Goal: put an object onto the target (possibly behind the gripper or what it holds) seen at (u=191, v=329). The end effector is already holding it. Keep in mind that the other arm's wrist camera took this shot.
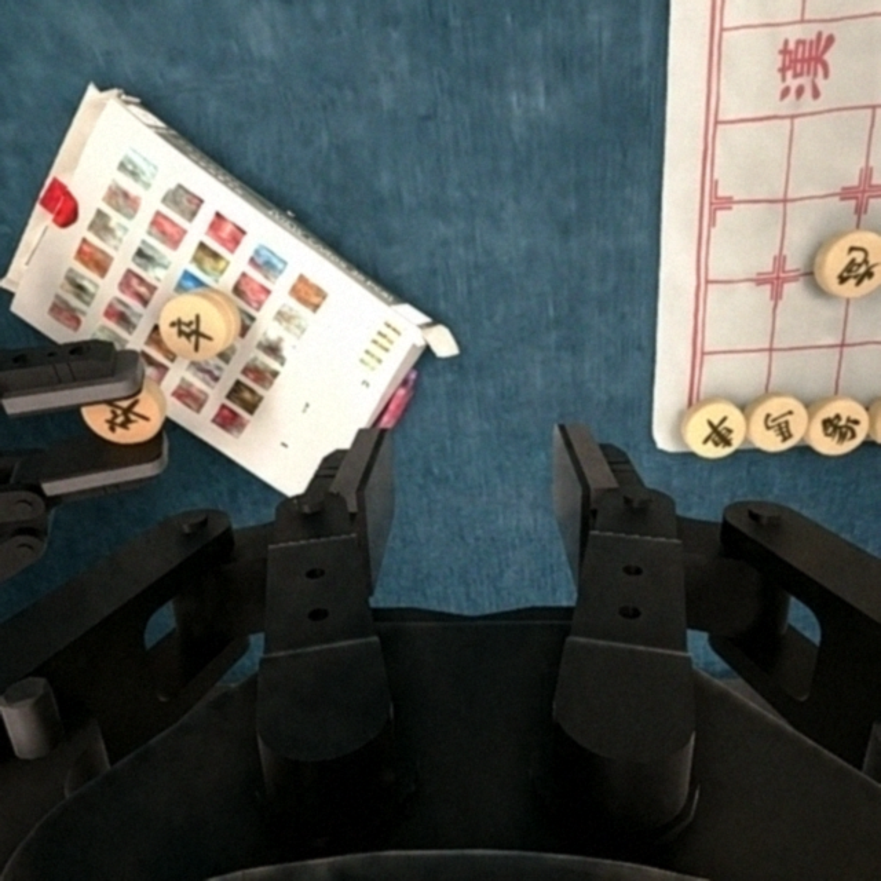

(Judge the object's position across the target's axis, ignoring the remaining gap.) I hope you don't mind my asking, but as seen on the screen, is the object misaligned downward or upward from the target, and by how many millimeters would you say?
Downward, 17.2 mm
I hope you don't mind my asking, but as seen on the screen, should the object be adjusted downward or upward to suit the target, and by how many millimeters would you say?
Upward, 17.2 mm
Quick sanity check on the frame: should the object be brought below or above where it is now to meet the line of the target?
Above
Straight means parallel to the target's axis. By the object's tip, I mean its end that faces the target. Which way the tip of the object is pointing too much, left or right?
It points too much to the left.
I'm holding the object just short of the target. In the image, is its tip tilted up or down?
Up
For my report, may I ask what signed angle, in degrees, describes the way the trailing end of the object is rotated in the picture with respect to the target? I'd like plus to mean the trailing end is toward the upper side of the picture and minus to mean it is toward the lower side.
-15°
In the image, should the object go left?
No
